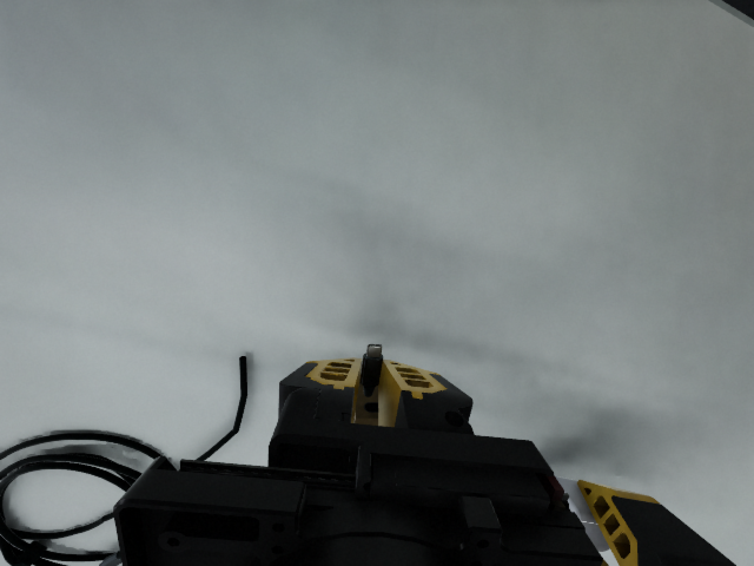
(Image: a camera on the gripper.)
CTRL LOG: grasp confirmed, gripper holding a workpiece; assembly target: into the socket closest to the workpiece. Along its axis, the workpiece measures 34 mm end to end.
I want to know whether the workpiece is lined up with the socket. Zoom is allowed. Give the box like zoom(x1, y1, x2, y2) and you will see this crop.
zoom(300, 340, 420, 460)
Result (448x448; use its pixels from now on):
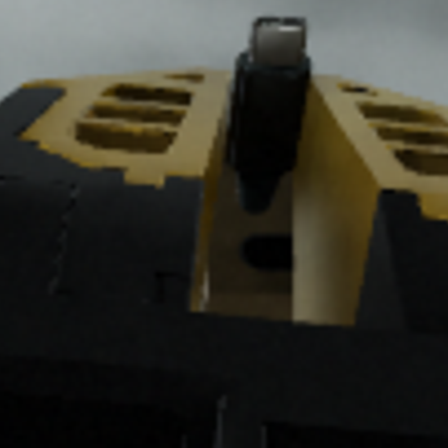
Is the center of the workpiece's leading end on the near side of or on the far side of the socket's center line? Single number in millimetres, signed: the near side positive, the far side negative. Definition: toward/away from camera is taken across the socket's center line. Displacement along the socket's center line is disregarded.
4.1
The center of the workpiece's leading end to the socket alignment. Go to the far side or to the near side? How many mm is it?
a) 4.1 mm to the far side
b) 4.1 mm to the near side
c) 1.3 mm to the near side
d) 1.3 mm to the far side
a
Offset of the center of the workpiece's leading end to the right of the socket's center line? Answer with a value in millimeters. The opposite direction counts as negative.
-5.2
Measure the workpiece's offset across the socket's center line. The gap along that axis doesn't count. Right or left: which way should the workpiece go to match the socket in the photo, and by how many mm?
Right, 5.2 mm
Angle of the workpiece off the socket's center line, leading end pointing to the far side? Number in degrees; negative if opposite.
2
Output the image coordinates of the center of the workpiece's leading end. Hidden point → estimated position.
(254, 203)
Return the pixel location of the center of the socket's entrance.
(280, 251)
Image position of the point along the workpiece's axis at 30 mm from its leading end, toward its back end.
(277, 45)
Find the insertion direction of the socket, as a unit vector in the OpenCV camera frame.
[-0.12, 0.94, 0.32]
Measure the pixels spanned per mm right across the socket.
6.1
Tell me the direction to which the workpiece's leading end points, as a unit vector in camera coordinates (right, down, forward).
[-0.12, 0.93, 0.35]
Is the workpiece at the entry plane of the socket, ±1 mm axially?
no
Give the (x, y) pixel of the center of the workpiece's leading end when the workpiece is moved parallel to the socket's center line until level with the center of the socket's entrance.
(245, 265)
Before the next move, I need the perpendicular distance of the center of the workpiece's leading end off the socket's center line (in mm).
6.6 mm
